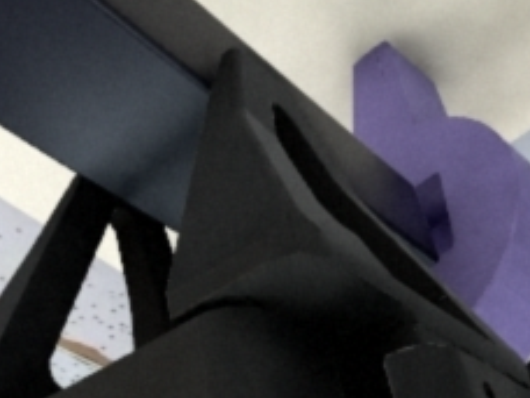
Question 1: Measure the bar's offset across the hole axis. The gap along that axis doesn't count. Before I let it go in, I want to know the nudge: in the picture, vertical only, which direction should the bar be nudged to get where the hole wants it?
Up
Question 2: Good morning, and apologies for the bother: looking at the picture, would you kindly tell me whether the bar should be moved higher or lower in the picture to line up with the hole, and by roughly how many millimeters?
Higher, by 6 mm
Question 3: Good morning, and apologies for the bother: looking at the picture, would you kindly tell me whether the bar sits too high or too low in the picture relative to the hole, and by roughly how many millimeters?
Too low, by 6 mm
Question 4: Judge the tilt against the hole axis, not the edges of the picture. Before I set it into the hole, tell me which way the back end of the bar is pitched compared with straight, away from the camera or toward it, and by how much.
Toward the camera by 13°
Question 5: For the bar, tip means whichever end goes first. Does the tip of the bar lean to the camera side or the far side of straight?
It leans to the far side, by 13°.
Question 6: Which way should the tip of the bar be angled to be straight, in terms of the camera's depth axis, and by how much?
Toward the camera, 13°
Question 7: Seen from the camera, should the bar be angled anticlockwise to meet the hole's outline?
No
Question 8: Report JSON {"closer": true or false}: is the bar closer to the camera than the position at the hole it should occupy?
{"closer": true}
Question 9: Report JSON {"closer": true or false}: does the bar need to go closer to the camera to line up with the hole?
{"closer": false}
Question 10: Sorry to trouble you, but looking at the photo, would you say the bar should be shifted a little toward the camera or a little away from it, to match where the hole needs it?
away
